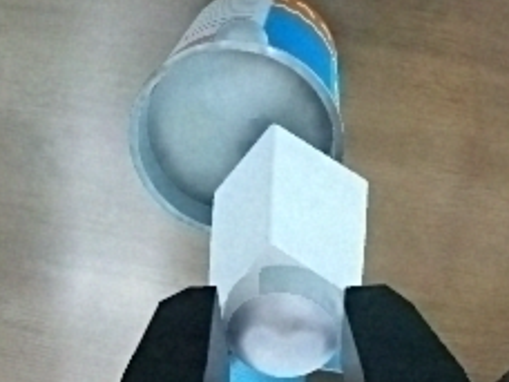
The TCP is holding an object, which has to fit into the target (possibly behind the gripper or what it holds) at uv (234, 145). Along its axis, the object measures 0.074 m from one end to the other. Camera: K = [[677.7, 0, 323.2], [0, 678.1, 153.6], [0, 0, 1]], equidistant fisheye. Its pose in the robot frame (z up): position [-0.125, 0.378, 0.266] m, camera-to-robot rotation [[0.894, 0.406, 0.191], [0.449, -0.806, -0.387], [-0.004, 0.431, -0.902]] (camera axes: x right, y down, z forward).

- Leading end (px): (291, 189)
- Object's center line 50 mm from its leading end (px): (282, 284)
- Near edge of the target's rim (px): (250, 51)
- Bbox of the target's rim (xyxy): [137, 50, 334, 230]
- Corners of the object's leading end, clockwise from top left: (272, 116), (371, 183), (309, 255), (213, 194)
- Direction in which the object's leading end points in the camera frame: [0.00, -0.42, 0.91]
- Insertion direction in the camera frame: [0.00, -0.43, 0.90]
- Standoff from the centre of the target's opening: 1.5 mm

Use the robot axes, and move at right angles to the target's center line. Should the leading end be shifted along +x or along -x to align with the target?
-x

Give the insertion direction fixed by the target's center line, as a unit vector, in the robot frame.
[0.00, 0.00, -1.00]

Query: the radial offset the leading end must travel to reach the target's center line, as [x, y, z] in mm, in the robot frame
[-21.7, 4.9, 0.0]

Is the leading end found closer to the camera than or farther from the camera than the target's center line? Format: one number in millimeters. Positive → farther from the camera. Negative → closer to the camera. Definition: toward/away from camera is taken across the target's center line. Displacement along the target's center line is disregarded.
10.4

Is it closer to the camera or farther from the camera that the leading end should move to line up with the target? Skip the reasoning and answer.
Closer

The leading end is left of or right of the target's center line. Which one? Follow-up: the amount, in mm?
Right, 19.7 mm

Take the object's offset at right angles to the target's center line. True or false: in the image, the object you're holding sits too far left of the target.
False

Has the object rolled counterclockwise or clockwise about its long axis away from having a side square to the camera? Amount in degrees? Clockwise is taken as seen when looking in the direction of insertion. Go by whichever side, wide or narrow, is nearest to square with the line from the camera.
Clockwise, 30°

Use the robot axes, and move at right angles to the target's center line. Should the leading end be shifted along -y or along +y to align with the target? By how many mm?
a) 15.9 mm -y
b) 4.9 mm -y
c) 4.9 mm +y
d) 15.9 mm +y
c
